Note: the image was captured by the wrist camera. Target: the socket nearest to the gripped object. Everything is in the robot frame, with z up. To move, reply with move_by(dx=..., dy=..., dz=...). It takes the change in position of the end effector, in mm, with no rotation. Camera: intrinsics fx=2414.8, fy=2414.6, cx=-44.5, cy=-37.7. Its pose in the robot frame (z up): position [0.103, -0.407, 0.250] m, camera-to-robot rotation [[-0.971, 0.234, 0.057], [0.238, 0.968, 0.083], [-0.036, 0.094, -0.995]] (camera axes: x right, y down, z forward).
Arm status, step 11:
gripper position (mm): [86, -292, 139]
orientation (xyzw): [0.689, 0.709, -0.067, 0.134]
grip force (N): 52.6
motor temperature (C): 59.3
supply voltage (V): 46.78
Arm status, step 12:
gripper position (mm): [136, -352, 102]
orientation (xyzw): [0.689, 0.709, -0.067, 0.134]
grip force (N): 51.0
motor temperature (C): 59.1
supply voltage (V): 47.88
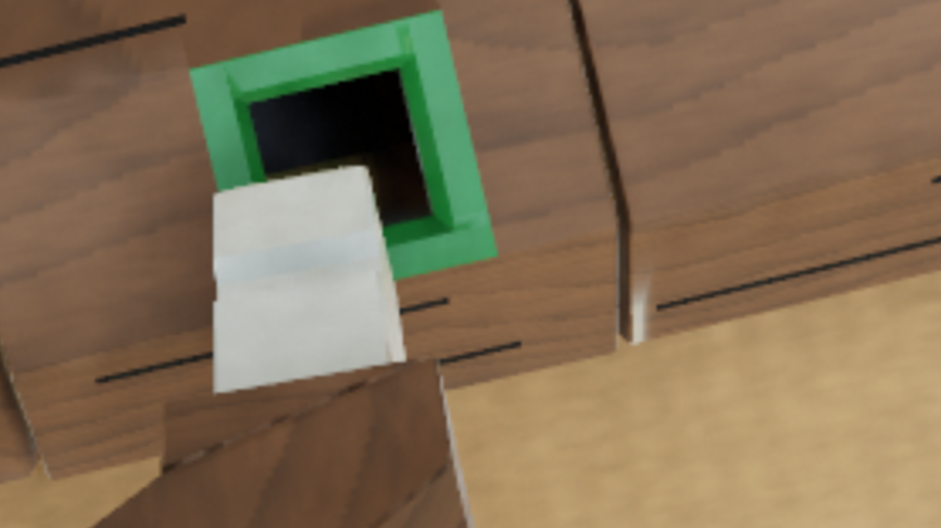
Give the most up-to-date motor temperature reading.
59.1 C
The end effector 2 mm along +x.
move_by(dx=2, dy=0, dz=0)
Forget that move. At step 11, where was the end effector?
[86, -292, 139]
